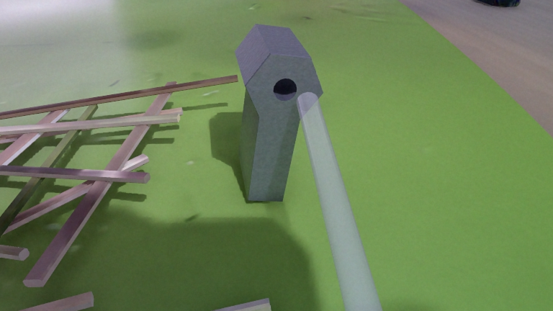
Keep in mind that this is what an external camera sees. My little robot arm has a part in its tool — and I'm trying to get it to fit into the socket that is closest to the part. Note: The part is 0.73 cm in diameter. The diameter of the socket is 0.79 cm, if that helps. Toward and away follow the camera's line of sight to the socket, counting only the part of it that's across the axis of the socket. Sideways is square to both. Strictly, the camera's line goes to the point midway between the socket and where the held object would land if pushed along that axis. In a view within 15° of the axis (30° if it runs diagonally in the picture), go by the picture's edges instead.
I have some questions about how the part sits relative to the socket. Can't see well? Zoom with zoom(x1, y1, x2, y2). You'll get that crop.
zoom(250, 60, 350, 160)
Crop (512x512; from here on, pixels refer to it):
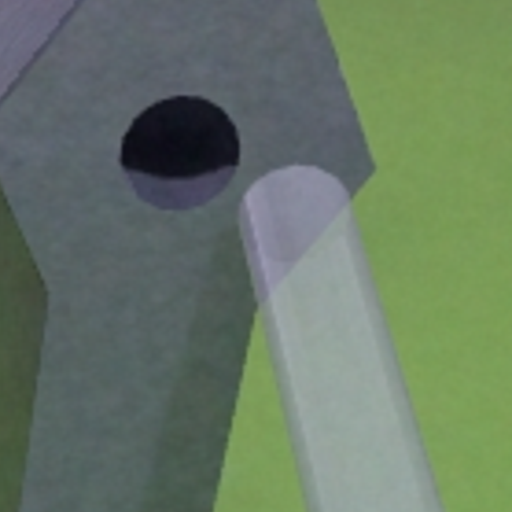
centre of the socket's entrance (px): (180, 154)
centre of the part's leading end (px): (294, 214)
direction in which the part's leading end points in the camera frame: [-0.10, -0.64, 0.77]
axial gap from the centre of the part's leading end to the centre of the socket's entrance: 4.1 mm
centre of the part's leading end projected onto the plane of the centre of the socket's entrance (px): (280, 189)
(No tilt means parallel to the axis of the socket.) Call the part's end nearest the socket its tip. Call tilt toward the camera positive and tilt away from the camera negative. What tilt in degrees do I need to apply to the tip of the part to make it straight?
-7°
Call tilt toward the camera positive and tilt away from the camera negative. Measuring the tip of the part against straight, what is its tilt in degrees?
+7°
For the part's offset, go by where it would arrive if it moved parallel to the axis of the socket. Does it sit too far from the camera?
Yes.
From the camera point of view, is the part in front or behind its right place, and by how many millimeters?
Behind, 5.7 mm
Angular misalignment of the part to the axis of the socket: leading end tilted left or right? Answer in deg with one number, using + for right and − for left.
+8
